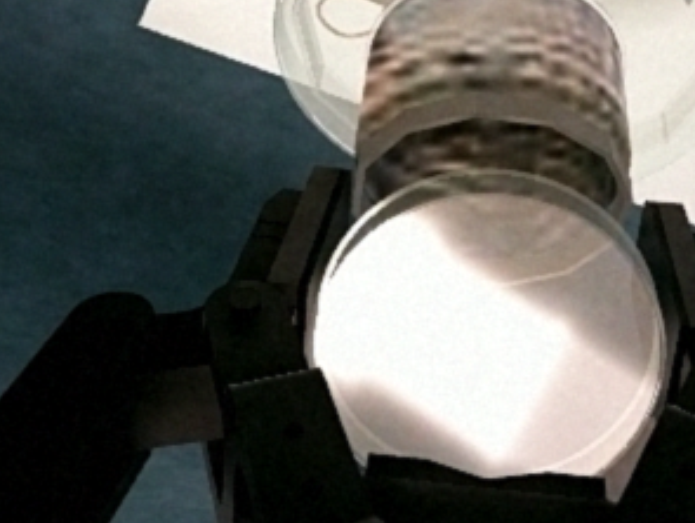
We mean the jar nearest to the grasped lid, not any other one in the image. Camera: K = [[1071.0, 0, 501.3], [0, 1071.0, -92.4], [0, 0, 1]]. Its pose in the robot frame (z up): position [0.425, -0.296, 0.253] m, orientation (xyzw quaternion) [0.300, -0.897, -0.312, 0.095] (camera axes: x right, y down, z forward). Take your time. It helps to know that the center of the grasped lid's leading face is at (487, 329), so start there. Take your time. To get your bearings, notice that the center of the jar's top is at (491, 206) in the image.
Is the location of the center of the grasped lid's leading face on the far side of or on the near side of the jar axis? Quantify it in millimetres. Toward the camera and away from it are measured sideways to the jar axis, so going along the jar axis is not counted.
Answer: 2.7 mm to the far side
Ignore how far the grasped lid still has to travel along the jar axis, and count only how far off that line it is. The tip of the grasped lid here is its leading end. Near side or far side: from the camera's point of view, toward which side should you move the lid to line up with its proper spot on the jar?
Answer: Near side
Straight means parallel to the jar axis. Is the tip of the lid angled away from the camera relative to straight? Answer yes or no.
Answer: yes
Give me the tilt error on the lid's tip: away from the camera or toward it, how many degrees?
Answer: Away from the camera, 27°
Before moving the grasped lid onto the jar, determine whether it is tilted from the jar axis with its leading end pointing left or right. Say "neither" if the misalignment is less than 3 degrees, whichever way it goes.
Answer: neither
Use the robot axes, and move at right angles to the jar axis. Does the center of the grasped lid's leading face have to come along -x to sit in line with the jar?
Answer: no
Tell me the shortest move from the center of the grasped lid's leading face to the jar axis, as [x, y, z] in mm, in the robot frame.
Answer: [1.6, -2.2, 0.0]
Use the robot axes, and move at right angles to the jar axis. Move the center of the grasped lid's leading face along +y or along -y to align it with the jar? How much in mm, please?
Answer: 2.2 mm -y
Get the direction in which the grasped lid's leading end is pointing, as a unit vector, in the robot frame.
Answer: [-0.26, 0.37, -0.89]
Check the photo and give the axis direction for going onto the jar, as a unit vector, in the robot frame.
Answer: [0.00, 0.00, -1.00]
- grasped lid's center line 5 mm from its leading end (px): (487, 346)
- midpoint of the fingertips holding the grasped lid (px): (493, 230)
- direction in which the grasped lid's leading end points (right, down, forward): [0.00, -0.19, 0.98]
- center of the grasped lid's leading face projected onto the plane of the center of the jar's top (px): (491, 215)
